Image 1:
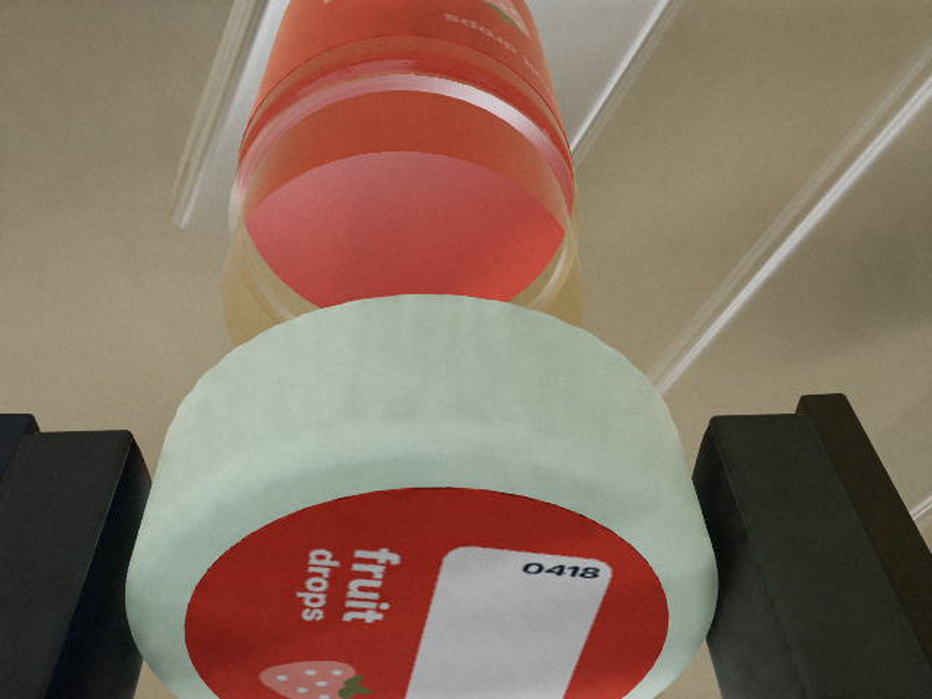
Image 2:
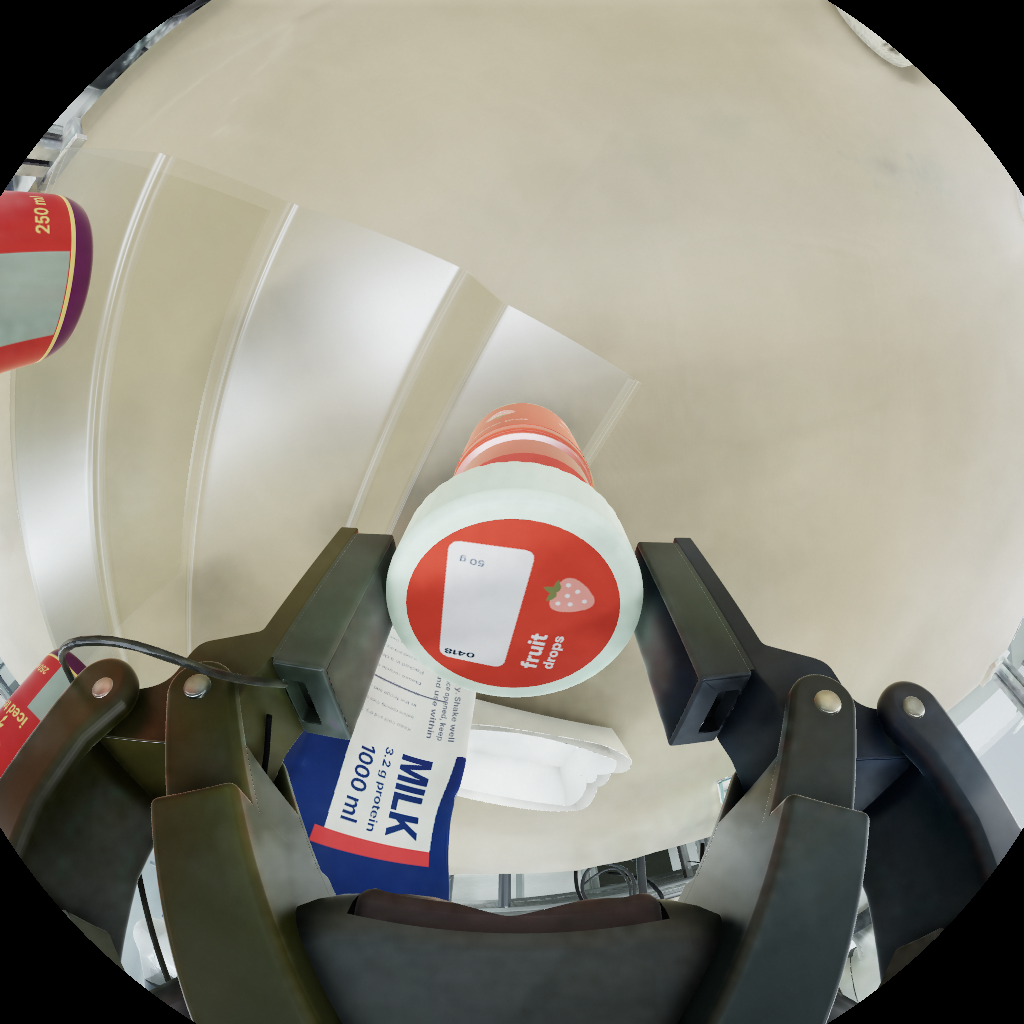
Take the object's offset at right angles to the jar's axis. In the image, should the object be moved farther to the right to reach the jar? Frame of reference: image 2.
Yes
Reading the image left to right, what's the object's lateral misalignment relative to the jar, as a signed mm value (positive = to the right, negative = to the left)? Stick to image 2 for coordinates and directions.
-3 mm
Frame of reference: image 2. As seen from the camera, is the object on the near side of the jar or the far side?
near
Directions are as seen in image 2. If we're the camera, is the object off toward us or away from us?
toward us
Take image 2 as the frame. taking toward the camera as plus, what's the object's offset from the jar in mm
+3 mm
